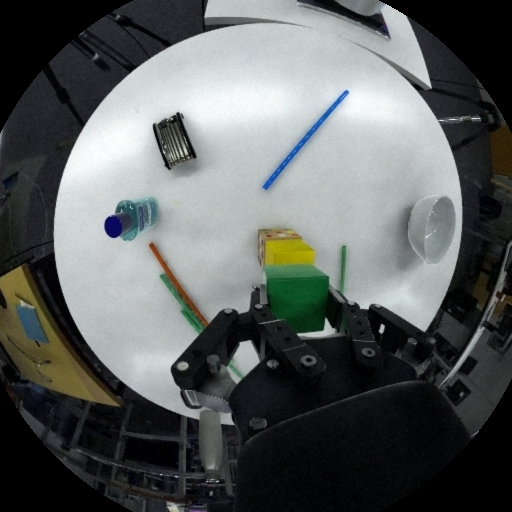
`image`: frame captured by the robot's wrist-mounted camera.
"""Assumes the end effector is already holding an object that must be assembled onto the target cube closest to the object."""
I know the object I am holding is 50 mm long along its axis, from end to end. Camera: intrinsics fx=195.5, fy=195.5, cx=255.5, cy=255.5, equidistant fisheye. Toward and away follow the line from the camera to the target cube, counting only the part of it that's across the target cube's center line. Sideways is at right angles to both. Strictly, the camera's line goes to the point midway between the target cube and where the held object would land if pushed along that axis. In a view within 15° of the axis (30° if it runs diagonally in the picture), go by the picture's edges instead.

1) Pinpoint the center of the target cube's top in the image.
[294, 272]
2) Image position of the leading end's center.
[287, 287]
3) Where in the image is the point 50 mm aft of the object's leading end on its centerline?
[298, 307]
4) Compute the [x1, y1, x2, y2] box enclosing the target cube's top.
[272, 250, 315, 292]
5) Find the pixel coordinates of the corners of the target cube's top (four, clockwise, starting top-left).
[273, 253], [315, 250], [311, 288], [272, 292]
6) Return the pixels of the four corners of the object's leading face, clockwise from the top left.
[263, 264], [311, 263], [308, 307], [263, 310]
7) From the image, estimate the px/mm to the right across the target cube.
0.9
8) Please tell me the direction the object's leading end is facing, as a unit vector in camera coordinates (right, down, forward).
[-0.02, -0.16, 0.99]
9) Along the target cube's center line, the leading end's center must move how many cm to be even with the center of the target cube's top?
2.86 cm
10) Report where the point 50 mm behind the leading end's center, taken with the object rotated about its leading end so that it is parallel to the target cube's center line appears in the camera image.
[304, 317]
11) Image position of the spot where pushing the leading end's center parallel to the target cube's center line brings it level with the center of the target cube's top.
[280, 275]
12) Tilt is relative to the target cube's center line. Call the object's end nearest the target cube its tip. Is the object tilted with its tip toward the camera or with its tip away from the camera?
It's tilted 13° with its tip away from the camera.
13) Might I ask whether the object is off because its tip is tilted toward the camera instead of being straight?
No
